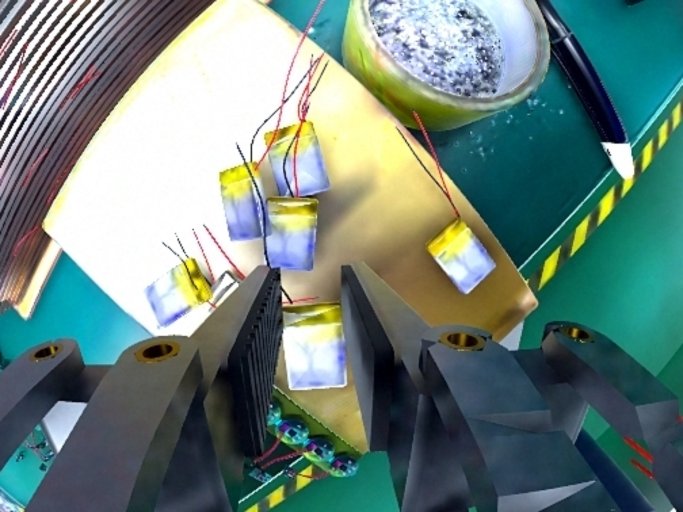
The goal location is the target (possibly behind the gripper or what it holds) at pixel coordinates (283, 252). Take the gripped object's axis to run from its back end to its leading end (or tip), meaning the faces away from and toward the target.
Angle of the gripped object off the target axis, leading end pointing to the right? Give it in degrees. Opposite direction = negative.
-0.5
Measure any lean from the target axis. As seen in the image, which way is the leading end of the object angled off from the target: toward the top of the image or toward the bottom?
bottom
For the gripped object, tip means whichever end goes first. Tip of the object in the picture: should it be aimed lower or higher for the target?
higher
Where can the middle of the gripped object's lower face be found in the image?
(275, 272)
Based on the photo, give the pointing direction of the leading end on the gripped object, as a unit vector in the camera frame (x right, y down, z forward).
[-0.05, -0.31, 0.95]
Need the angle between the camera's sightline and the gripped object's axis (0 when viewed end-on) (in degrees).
11.0°
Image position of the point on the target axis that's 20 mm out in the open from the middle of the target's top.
(278, 262)
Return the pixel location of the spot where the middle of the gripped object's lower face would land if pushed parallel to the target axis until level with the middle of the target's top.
(284, 254)
